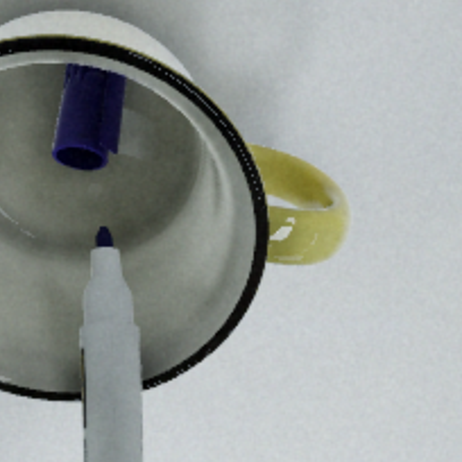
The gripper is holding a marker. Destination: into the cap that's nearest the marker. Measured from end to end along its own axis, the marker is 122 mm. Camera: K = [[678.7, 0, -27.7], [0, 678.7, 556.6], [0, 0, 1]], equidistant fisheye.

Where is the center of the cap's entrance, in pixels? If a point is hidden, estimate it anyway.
[79, 158]
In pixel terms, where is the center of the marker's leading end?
[103, 226]
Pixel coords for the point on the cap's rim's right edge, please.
[103, 162]
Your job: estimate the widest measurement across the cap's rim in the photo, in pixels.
48
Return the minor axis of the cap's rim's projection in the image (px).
21
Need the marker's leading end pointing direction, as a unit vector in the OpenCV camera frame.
[-0.01, -1.00, -0.06]
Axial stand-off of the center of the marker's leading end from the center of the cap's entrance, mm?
22 mm
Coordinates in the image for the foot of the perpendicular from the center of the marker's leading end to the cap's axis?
[68, 227]
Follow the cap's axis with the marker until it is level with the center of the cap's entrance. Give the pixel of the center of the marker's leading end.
[113, 155]
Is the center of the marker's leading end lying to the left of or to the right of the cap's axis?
right
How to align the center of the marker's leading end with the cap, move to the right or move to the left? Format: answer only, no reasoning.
left
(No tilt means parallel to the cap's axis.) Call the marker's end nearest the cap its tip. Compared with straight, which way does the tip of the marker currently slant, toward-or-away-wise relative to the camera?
Away from the camera
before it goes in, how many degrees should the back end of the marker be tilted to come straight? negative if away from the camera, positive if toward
-3°
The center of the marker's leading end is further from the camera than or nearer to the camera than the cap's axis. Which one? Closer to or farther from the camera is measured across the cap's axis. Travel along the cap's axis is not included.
nearer
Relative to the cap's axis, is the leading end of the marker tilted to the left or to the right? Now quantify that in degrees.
11 deg left
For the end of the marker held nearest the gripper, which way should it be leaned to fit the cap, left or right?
left
